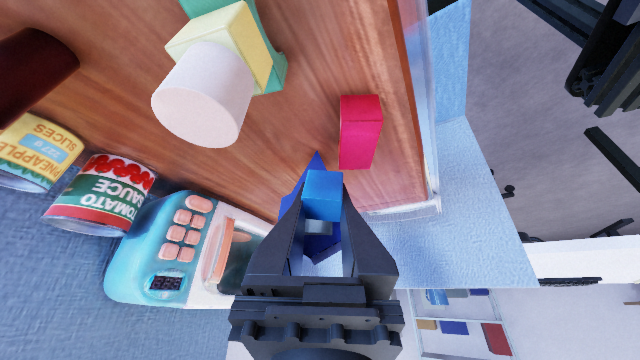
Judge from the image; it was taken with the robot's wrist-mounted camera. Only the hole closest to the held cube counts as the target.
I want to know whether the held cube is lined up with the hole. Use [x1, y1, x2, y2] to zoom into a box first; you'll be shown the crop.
[280, 140, 400, 260]
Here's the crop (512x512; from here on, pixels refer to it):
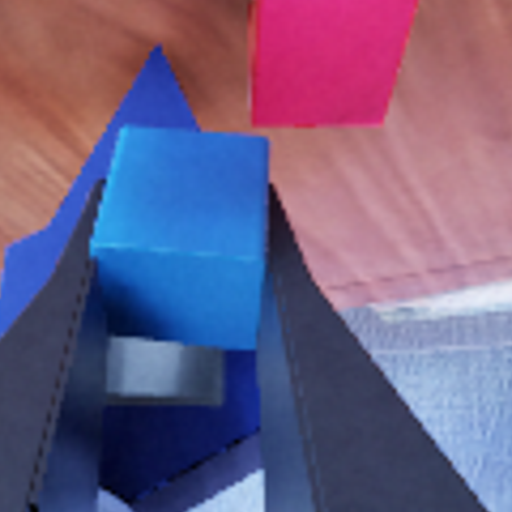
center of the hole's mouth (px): [139, 322]
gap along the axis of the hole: 9.1 mm
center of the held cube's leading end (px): [187, 282]
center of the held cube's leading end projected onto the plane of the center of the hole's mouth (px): [190, 300]
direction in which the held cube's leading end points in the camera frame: [0.02, 0.68, 0.73]
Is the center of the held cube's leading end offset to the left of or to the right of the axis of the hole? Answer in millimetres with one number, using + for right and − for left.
+11.4
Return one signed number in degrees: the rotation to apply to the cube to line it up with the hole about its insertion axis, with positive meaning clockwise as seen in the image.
-5
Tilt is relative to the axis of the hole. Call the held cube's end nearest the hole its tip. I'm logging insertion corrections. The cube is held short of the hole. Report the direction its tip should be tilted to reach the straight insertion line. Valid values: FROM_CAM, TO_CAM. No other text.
FROM_CAM
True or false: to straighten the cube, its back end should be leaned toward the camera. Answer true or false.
true
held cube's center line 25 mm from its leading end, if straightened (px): [178, 222]
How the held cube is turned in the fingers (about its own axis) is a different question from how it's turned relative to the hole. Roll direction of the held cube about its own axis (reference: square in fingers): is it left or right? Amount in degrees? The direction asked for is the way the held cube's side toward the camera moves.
left, 6°
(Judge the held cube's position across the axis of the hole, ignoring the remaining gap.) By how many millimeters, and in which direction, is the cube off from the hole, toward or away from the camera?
2.2 mm away from the camera
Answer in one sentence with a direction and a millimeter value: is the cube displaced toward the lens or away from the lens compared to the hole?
It is displaced 2.2 mm away from the lens.
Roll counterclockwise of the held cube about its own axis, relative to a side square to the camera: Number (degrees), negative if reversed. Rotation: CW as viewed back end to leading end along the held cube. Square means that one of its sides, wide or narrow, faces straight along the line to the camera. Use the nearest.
-7
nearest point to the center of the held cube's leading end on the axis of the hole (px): [134, 304]
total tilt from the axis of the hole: 11°
